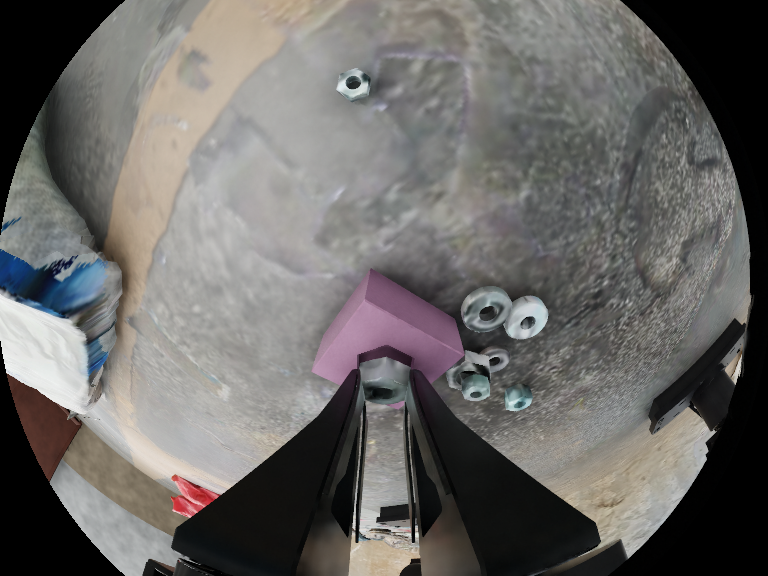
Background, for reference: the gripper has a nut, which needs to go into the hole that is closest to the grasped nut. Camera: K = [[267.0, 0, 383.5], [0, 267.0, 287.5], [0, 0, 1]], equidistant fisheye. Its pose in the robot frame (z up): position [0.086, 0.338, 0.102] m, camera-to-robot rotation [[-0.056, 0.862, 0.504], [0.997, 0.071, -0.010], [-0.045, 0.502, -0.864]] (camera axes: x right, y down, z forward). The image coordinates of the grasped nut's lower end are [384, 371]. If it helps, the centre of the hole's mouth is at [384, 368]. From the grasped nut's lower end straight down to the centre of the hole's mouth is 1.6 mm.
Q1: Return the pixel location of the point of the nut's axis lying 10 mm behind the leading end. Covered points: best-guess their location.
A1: [383, 393]
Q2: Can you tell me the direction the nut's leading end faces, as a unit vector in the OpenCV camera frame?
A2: [0.06, -0.62, 0.78]
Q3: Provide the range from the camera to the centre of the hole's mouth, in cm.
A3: 10.6 cm
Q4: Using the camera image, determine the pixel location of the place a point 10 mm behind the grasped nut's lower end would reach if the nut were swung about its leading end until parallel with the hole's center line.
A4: [383, 391]
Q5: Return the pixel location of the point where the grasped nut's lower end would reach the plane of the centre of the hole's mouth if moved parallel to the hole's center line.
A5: [384, 368]
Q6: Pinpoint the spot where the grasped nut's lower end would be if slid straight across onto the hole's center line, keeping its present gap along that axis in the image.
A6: [384, 371]
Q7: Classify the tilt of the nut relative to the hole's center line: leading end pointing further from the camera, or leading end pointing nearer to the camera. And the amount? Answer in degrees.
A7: Nearer, 8 deg
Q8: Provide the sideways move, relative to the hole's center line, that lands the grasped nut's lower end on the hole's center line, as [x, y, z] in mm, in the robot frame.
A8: [-0.2, -0.1, 0.0]
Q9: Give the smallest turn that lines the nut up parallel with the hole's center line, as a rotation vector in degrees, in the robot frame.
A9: [-1, -8, 0]
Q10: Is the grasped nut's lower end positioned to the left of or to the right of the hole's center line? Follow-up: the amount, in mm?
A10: Right, 0.1 mm
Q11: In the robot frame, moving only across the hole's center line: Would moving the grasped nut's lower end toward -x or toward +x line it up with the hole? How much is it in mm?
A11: -x, 0.2 mm
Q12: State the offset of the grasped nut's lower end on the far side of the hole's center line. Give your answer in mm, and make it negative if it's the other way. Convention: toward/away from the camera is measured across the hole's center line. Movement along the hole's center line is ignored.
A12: +0.2
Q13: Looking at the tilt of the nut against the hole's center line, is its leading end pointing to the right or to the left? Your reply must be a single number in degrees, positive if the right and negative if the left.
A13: +1
